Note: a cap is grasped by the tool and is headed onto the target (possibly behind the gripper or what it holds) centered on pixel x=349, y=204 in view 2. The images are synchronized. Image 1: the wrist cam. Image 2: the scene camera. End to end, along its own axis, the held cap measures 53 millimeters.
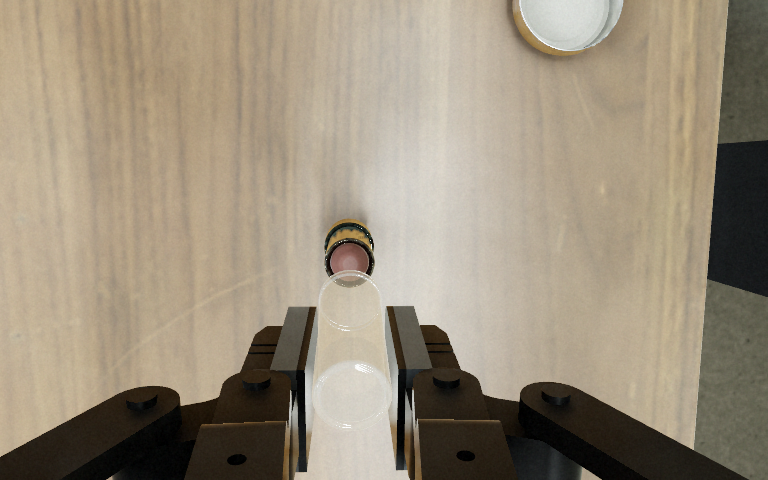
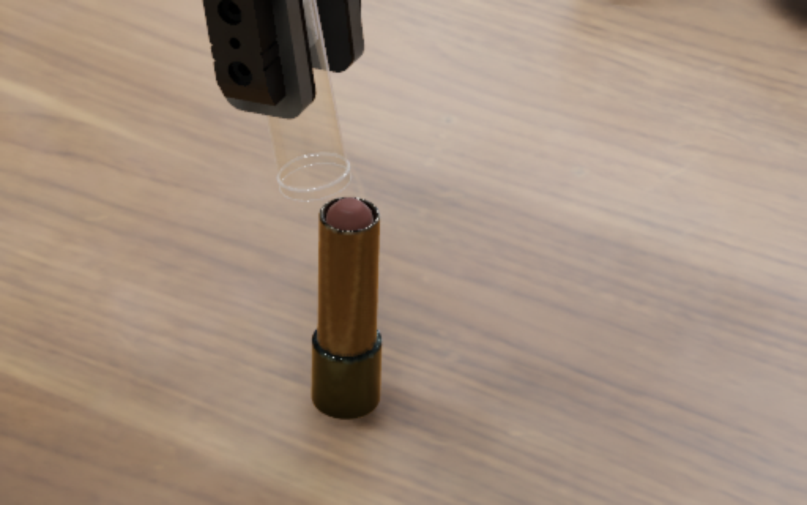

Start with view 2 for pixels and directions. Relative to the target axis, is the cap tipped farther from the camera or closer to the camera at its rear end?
Farther

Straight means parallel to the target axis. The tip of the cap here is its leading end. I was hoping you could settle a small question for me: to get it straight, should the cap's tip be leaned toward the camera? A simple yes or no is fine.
No

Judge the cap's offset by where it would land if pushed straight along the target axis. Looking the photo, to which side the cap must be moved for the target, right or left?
Right

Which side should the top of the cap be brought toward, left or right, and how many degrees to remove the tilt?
Right, 11°

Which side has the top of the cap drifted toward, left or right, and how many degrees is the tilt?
Left, 11°

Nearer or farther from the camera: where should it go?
nearer

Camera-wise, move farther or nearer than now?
Nearer
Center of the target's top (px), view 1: (349, 264)
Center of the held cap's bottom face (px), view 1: (350, 298)
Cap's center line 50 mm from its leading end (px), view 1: (352, 391)
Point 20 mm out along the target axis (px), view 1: (349, 275)
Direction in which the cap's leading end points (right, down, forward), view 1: [-0.06, -0.31, 0.95]
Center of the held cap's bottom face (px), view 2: (315, 182)
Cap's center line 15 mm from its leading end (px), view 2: (304, 129)
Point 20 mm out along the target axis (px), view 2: (351, 136)
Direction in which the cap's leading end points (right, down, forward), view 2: [0.16, 0.84, 0.51]
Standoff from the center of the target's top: 3 mm
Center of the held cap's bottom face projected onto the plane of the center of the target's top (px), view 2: (315, 192)
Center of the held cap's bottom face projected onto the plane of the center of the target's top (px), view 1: (350, 296)

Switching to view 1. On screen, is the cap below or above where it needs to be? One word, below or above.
below

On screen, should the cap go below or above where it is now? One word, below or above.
above
